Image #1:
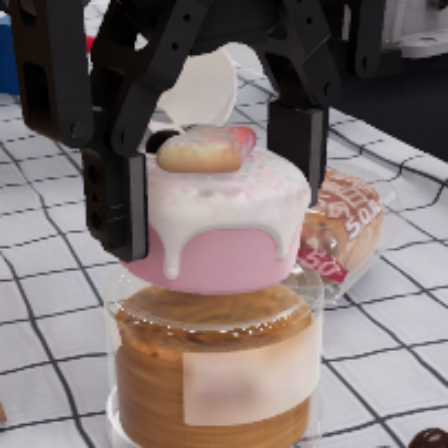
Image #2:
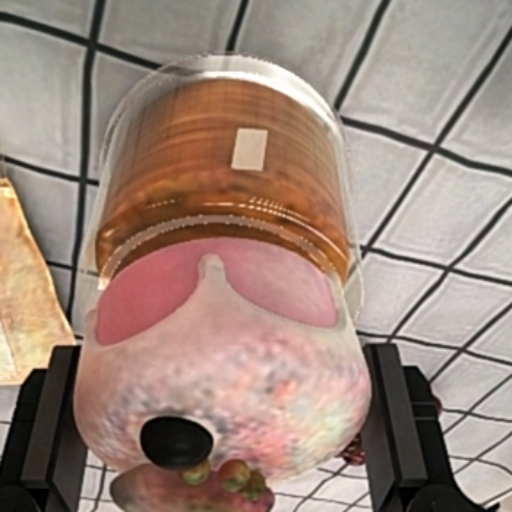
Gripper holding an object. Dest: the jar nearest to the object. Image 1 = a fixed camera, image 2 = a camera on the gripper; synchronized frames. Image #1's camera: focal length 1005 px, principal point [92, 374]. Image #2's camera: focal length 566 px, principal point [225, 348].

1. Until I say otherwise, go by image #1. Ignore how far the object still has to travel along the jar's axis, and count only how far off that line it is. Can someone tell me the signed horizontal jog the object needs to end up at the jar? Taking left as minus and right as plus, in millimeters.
+2.2 mm
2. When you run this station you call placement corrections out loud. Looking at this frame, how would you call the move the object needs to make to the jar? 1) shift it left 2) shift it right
2
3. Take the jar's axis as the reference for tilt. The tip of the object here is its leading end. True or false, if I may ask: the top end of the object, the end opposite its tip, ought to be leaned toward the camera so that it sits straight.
True
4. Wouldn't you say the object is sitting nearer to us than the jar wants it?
No
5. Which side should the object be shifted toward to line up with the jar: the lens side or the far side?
the lens side
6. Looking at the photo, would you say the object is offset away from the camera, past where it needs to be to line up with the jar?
Yes
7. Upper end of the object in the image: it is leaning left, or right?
right
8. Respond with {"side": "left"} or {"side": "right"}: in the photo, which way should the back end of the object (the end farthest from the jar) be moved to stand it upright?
{"side": "left"}
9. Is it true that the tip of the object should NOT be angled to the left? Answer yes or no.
yes
